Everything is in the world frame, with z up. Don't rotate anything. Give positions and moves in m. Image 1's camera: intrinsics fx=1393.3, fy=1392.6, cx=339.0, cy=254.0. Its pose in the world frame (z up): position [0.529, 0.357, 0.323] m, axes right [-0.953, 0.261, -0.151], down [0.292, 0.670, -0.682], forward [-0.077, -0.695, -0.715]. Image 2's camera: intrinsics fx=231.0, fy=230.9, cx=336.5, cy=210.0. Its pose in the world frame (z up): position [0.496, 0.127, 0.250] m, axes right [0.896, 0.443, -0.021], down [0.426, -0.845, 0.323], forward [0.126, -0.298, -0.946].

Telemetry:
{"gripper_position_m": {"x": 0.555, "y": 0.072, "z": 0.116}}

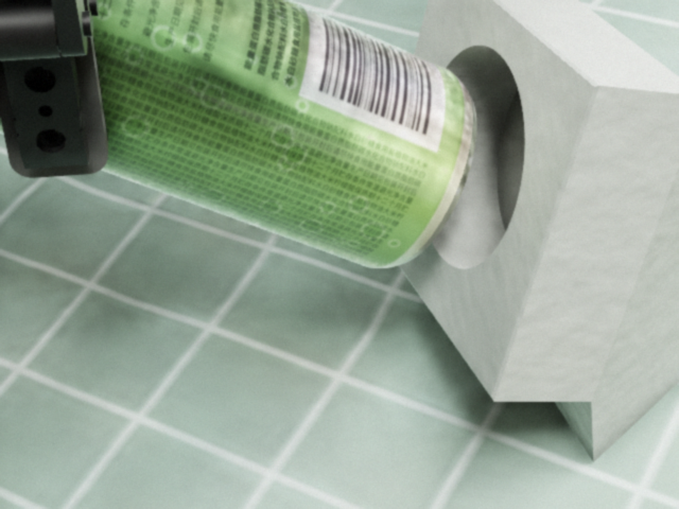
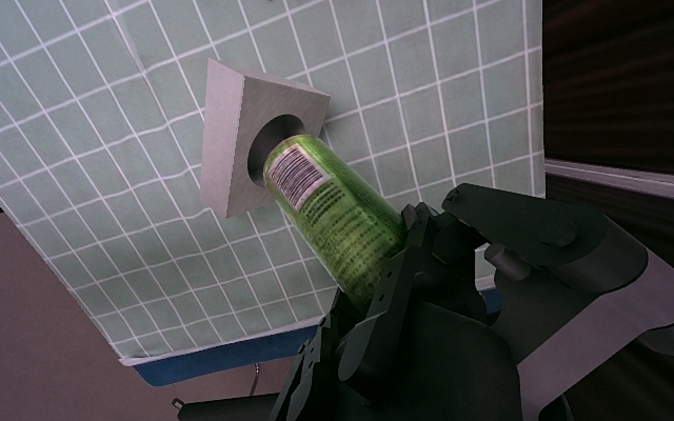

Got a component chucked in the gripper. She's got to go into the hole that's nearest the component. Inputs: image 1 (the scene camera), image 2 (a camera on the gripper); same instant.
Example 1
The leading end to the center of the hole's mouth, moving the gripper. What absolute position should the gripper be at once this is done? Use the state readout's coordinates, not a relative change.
{"x": 0.543, "y": 0.076, "z": 0.121}
